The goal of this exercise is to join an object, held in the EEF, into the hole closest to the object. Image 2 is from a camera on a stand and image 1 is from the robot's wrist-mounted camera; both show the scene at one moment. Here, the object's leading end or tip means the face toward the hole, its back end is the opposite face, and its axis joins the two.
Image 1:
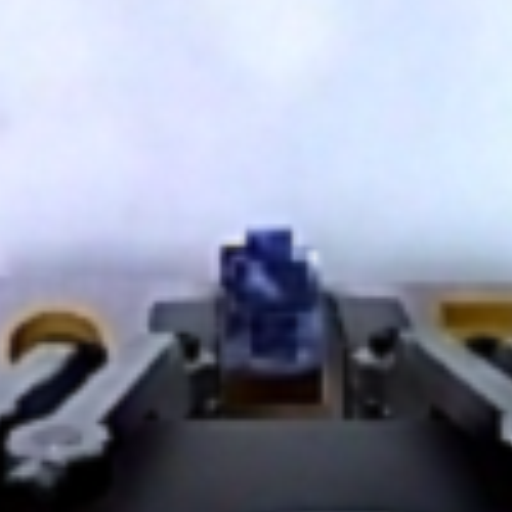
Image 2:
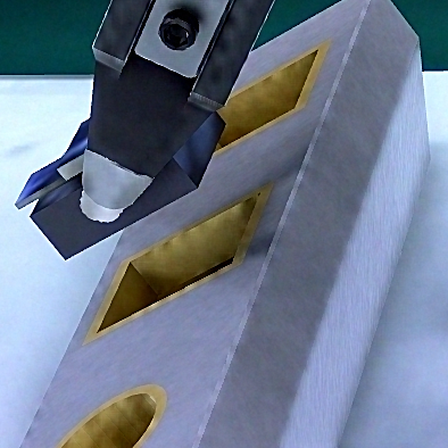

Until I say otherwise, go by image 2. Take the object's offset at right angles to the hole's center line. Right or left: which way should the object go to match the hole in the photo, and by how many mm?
Left, 3 mm
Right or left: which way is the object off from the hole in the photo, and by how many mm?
Right, 3 mm
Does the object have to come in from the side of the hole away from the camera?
No
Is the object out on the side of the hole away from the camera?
No
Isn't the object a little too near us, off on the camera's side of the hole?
Yes
